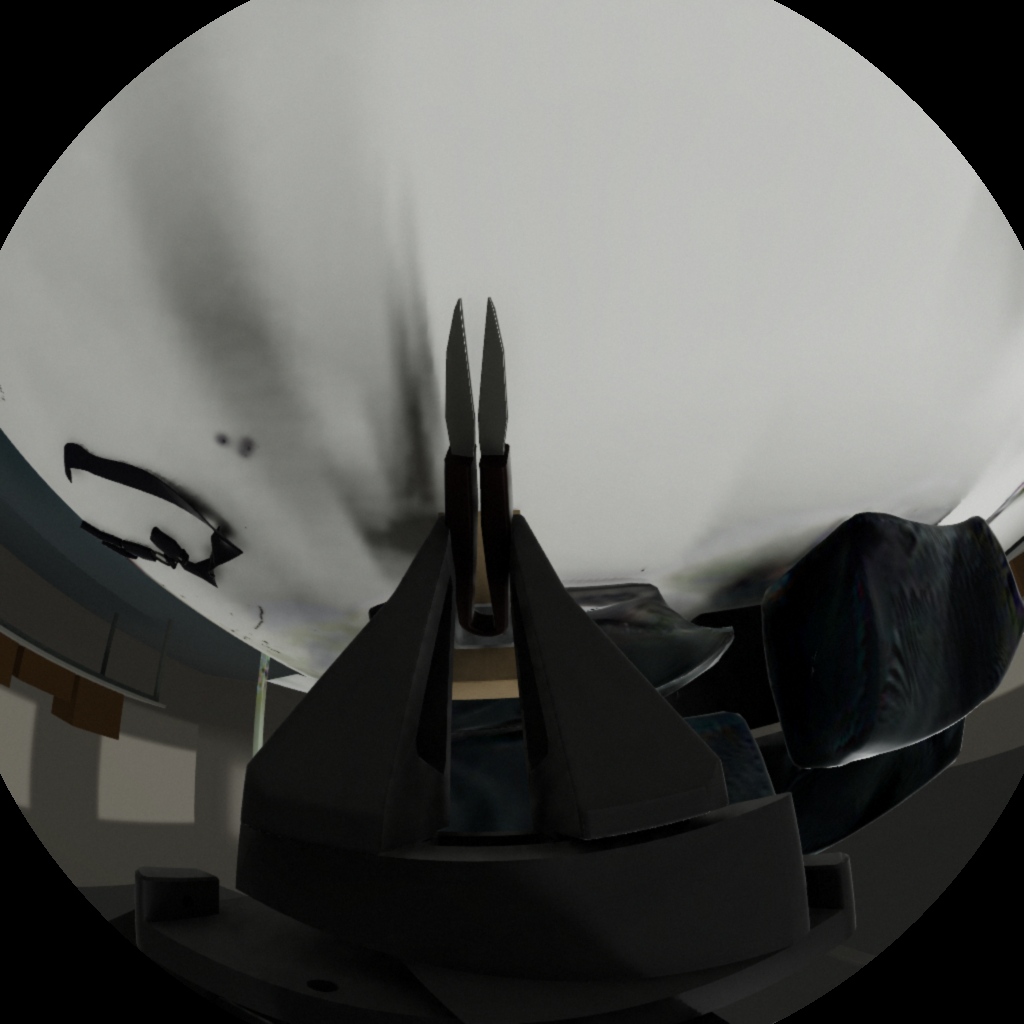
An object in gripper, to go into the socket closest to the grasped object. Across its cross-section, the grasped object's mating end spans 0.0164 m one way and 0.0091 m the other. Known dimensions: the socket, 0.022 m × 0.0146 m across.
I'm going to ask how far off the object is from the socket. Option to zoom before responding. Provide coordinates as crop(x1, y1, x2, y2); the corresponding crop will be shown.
crop(410, 520, 580, 690)
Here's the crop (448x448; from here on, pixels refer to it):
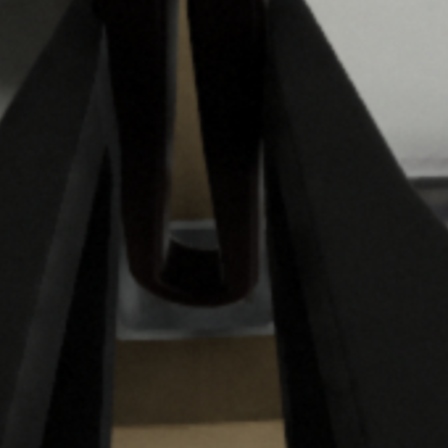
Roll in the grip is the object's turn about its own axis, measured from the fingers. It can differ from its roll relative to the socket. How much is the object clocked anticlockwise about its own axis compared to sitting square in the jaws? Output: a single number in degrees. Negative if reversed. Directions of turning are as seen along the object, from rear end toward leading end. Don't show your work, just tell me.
-8
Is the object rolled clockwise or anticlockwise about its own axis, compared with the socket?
Clockwise
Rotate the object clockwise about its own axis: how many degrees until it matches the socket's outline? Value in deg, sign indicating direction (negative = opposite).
-9
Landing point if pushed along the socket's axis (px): [198, 294]
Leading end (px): [197, 285]
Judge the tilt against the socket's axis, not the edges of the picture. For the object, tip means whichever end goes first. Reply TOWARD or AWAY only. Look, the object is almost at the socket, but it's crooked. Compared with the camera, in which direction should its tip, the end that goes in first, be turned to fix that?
AWAY
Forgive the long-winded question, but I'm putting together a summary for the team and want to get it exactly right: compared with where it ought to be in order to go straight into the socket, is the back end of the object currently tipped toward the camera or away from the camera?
Away
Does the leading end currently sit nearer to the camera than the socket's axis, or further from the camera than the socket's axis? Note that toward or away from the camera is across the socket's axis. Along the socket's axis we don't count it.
Nearer
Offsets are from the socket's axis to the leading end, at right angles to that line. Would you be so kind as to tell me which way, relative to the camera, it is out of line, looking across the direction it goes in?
Toward the camera
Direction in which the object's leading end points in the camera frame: [-0.03, 0.72, 0.69]
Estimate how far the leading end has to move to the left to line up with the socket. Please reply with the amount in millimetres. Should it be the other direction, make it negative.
0.0
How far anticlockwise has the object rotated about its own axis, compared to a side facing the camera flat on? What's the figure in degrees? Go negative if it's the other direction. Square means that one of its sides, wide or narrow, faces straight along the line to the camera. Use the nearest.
-10
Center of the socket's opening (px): [196, 278]
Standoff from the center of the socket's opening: 3.7 mm
